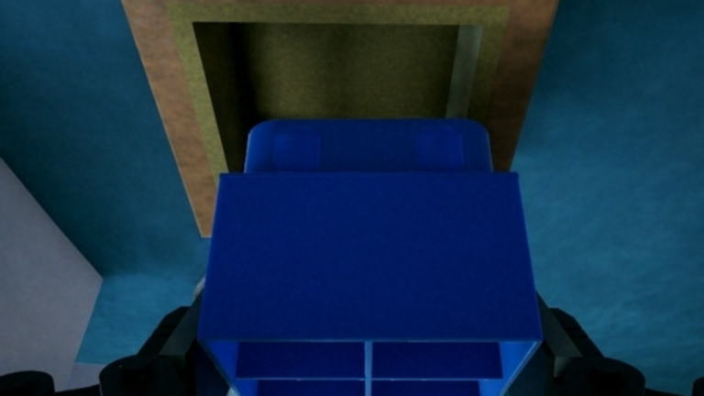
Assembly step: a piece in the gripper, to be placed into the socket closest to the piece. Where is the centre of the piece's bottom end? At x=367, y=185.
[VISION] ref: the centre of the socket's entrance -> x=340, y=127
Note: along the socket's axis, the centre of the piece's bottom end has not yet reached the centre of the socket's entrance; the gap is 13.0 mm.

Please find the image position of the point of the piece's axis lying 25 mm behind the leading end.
x=368, y=269
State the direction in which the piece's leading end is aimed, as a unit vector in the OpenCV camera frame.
[0.01, -0.85, 0.52]
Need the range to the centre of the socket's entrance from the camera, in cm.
17.2 cm
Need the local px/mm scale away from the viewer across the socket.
2.6
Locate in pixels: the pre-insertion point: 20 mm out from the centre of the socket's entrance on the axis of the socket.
x=336, y=183
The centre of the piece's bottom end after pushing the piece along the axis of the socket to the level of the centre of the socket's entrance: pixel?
x=368, y=150
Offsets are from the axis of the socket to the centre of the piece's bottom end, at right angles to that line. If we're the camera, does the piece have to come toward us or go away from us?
toward us
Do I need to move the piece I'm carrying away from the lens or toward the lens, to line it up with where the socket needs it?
I need to move it toward the lens.
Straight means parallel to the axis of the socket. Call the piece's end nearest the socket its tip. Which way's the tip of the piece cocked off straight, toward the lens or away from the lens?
Toward
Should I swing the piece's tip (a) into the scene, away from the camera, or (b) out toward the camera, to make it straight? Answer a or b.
a
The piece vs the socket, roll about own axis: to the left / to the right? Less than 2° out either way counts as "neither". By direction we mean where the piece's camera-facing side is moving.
neither
